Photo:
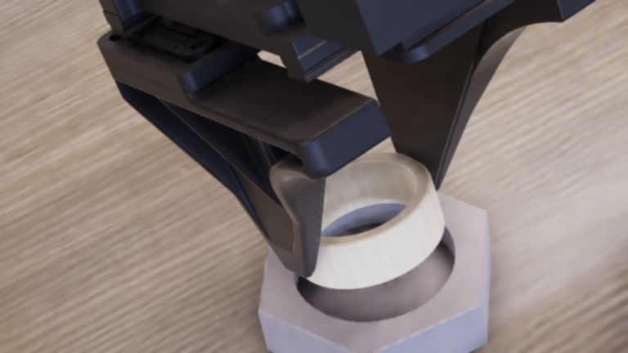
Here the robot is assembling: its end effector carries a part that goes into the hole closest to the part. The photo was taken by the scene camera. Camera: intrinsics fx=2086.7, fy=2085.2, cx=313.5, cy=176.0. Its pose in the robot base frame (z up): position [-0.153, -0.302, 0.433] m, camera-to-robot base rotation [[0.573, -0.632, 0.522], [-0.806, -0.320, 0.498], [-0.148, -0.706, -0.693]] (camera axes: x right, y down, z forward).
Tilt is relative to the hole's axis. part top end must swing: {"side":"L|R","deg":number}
{"side":"R","deg":6}

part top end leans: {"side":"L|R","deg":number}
{"side":"L","deg":6}

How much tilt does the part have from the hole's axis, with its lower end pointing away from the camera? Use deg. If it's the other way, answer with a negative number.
-11

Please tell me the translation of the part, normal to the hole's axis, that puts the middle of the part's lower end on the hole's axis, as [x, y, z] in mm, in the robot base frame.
[0.0, 0.0, 0.0]

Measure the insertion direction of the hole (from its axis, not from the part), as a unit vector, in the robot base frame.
[0.00, 0.00, -1.00]

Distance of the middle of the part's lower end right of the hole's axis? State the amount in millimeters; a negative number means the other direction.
0.0

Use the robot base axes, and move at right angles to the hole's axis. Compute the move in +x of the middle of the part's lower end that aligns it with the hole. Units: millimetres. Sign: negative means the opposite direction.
0.0
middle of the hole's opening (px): (373, 259)
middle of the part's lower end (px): (369, 240)
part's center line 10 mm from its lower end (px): (360, 211)
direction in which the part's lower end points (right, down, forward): [0.28, 0.80, 0.54]
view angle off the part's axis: 55°
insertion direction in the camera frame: [0.15, 0.71, 0.69]
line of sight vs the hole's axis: 44°
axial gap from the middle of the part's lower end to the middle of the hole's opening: 7.8 mm
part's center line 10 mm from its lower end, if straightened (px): (365, 214)
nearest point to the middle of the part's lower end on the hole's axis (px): (369, 240)
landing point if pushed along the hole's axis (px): (373, 259)
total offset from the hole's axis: 0.0 mm
